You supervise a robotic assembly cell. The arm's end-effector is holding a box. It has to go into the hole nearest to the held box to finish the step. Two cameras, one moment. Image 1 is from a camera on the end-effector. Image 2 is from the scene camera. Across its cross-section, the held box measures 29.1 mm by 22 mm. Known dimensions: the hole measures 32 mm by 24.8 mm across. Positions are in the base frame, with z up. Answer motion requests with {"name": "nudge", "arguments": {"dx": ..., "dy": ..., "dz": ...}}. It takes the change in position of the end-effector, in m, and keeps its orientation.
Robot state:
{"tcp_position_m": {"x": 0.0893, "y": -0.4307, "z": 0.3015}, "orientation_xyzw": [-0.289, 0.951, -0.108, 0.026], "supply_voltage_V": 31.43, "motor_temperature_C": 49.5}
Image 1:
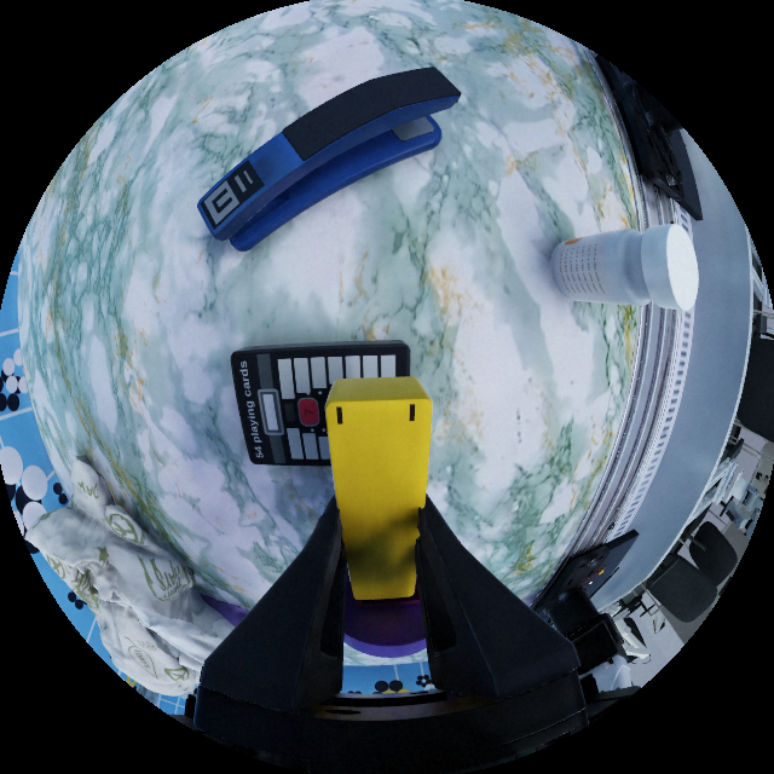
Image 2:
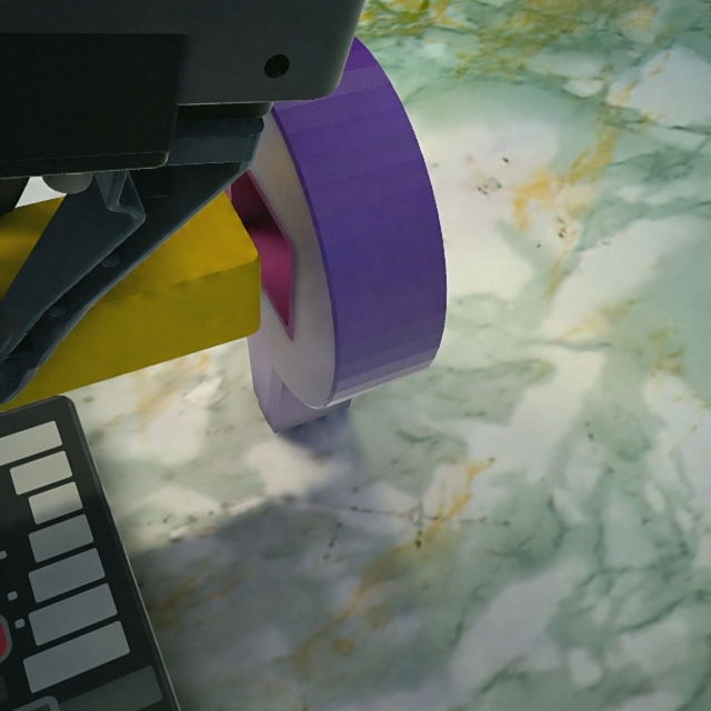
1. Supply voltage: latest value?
31.43 V
